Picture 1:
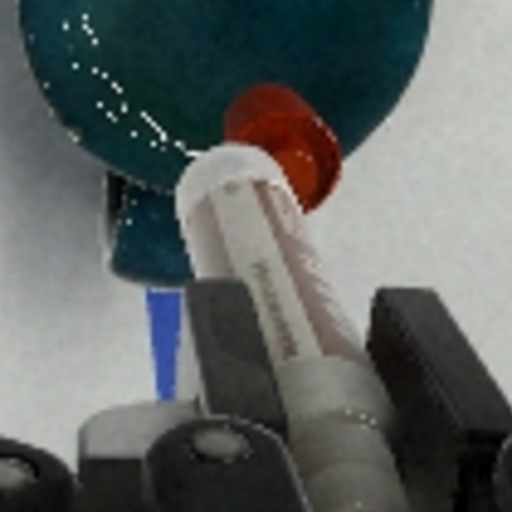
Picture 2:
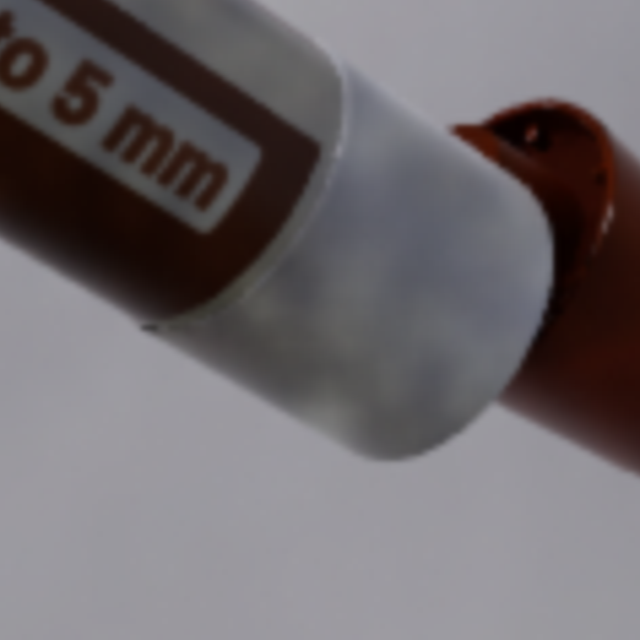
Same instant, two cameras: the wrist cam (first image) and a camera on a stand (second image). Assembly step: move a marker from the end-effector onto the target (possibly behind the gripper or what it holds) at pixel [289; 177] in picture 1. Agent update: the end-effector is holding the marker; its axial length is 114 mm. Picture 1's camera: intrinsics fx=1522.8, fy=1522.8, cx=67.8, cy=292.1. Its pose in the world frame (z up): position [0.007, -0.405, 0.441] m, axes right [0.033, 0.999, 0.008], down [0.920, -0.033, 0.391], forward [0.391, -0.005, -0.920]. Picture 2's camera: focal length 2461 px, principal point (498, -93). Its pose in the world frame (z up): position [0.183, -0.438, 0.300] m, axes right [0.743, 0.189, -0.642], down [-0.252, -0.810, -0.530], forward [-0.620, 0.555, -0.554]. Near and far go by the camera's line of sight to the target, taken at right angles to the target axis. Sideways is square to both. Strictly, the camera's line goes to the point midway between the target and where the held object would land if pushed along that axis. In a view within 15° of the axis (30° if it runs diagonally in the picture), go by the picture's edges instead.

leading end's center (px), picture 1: (232, 197)
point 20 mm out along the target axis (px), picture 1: (309, 221)
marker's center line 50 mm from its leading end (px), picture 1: (276, 318)
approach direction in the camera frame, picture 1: [-0.01, -0.39, 0.92]
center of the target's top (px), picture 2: (435, 187)
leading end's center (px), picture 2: (436, 316)
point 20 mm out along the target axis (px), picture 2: (196, 17)
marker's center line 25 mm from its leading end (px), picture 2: (106, 101)
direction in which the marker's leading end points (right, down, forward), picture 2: [0.66, 0.53, 0.54]
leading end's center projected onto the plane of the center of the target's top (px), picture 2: (440, 319)
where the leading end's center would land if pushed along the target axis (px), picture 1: (231, 196)
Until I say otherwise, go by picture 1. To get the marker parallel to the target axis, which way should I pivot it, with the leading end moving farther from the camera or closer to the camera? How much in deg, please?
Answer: closer, 1°
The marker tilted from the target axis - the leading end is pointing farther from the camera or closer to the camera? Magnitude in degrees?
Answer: farther, 1°
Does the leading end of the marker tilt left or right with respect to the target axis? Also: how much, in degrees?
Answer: left, 1°
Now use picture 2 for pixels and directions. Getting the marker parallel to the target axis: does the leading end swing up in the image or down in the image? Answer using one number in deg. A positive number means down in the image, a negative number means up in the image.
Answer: 1
